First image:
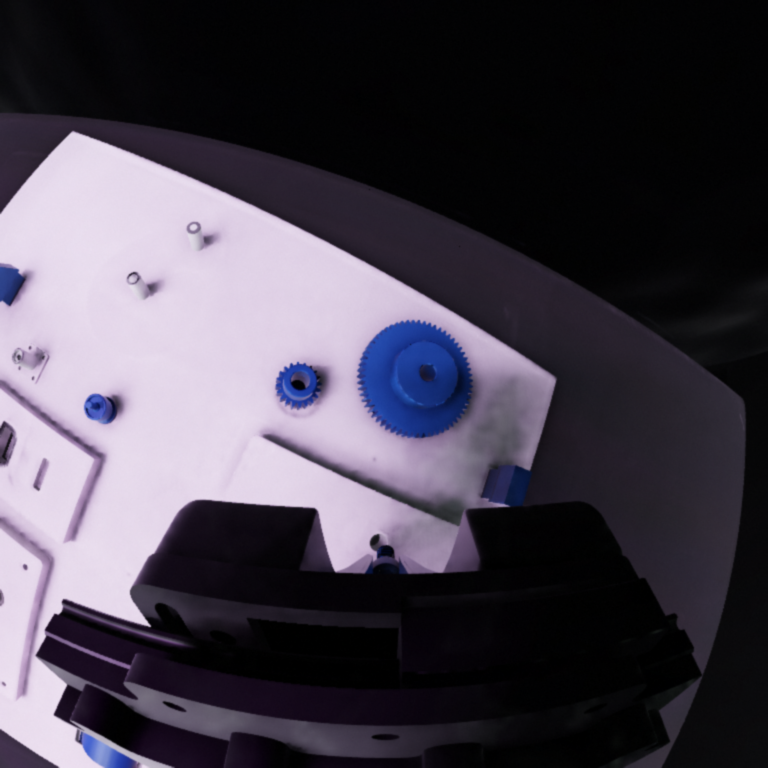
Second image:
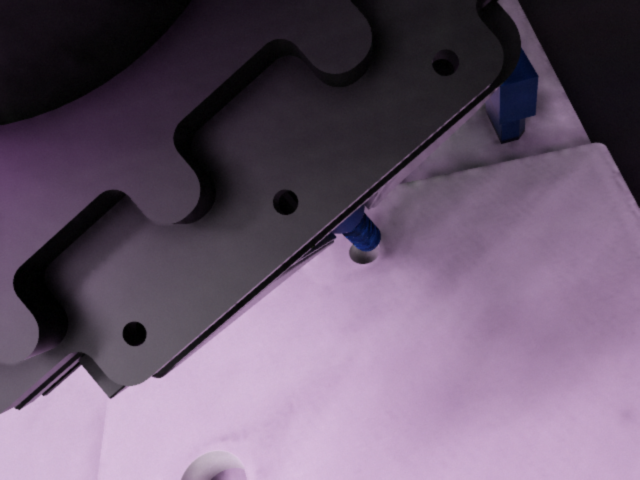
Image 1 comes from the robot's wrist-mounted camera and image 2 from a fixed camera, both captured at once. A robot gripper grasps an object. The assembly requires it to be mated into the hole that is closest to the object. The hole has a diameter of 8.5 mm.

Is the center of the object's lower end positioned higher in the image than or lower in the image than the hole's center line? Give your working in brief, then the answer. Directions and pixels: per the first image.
Leading end at [385, 552], hole at [378, 542]
Gap along the axis ≈ 8.8 mm
Pushed straight in, it lands at [380, 548]
Its miss has a component of 5.9 px down in the image
Scale that way ≈ 1.99 px/mm
Offset = 5.9 / 1.99 = 3.0 mm
=> lower

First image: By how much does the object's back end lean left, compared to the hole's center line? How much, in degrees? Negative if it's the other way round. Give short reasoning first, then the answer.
Leading end at [385, 552]
20 mm back along its center line: [385, 569]
If it were straight, that would be at [400, 563]
The difference has a component of 13.5 px left
At about 2.34 px/mm, that's 13.5 / 2.34 = 5.8 mm
Its back end leans asin(5.8 / 20) = 17° that way, so its leading end points right
=> +17

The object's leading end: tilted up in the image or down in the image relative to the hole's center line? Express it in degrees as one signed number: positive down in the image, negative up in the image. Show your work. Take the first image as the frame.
Leading end at [385, 552]
20 mm back along its center line: [385, 569]
If it were straight, that would be at [400, 563]
The difference has a component of 6.0 px down in the image
At about 2.28 px/mm, that's 6.0 / 2.28 = 2.6 mm
Its back end leans asin(2.6 / 20) = 7° that way, so its leading end points up in the image
=> -7
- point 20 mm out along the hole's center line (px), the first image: [391, 551]
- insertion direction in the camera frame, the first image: [-0.29, 0.18, 0.94]
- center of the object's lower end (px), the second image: [367, 237]
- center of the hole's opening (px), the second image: [364, 250]
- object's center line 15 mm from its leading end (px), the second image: [348, 218]
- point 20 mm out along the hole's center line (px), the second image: [352, 206]
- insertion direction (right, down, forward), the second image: [0.21, 0.59, 0.78]
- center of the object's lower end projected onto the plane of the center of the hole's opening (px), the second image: [372, 256]
